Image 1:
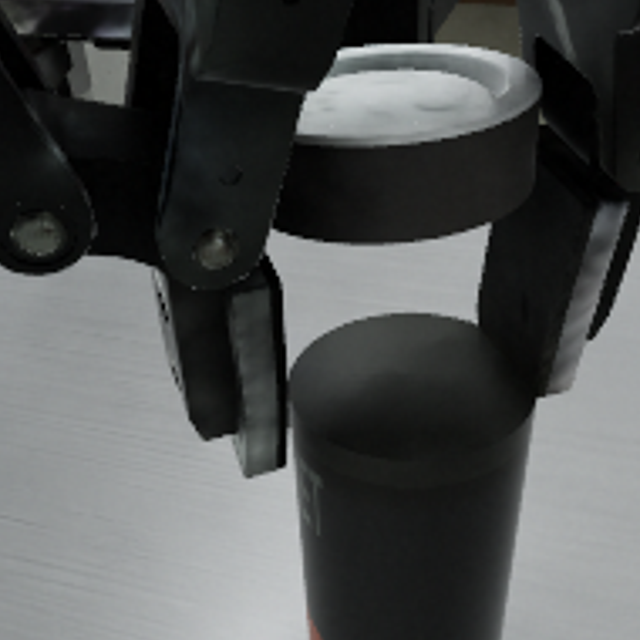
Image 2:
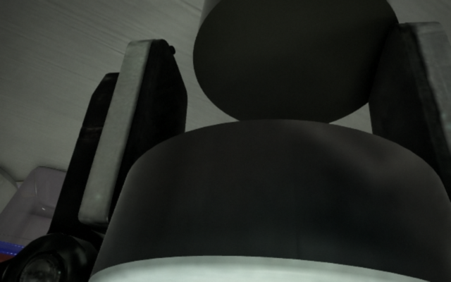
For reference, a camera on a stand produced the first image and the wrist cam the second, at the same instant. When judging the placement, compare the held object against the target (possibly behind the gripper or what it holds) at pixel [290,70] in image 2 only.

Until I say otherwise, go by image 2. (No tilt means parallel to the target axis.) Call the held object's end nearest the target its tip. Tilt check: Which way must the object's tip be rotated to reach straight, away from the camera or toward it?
The tip must be rotated 4° toward the camera.

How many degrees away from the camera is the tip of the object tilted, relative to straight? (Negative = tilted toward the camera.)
4°

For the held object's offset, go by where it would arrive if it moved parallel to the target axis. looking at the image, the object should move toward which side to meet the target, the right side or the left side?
the right side

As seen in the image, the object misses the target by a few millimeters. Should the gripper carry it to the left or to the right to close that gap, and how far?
To the right, 3.6 mm

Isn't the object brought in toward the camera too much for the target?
Yes

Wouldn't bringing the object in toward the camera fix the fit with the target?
No

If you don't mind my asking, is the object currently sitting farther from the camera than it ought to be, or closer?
closer
